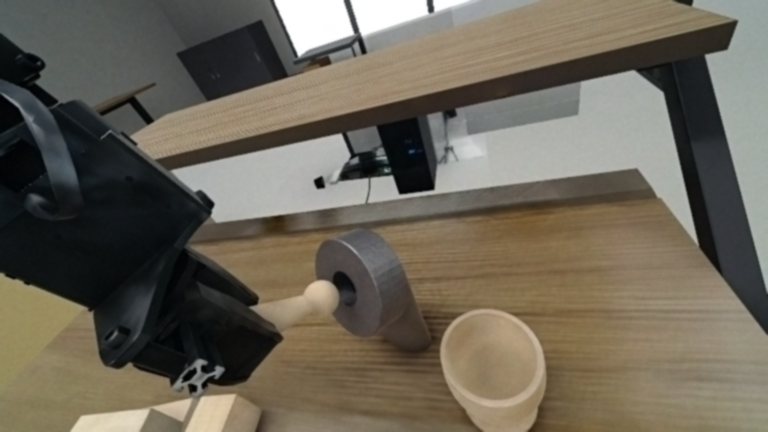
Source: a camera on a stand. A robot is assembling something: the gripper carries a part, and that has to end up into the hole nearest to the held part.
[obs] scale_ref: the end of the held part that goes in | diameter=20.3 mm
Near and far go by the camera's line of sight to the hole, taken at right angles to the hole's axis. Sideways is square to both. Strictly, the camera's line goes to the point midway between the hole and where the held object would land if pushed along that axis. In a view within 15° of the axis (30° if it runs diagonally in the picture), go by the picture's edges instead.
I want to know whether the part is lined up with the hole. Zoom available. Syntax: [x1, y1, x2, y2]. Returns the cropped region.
[260, 200, 420, 360]
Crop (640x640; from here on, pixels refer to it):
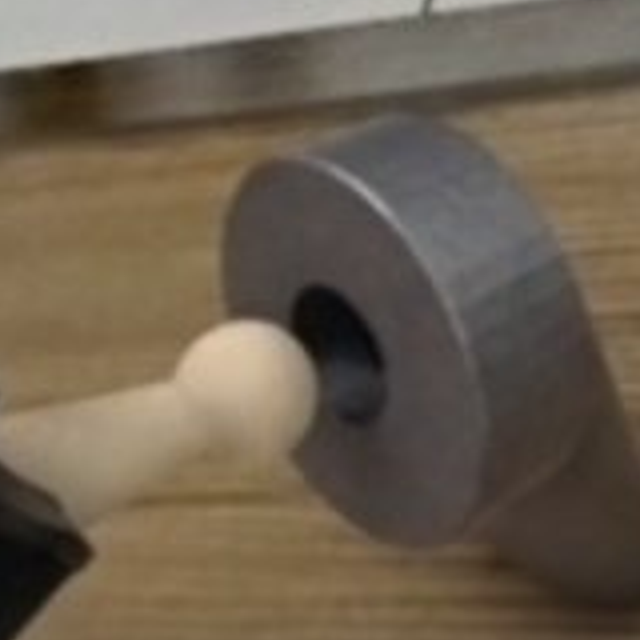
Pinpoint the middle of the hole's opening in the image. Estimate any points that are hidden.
(337, 355)
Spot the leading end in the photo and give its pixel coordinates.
(306, 367)
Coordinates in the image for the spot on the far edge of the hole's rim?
(304, 372)
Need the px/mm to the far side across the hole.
3.4
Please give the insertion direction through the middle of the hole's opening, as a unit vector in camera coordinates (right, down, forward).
[0.70, -0.25, 0.67]
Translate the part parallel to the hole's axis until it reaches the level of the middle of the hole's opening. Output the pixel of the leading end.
(336, 352)
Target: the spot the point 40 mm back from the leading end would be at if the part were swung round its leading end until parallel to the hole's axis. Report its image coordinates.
(49, 500)
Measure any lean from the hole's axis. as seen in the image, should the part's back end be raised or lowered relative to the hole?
it should be lowered.
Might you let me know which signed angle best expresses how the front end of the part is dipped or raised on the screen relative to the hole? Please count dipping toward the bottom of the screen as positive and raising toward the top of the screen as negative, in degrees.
+4°
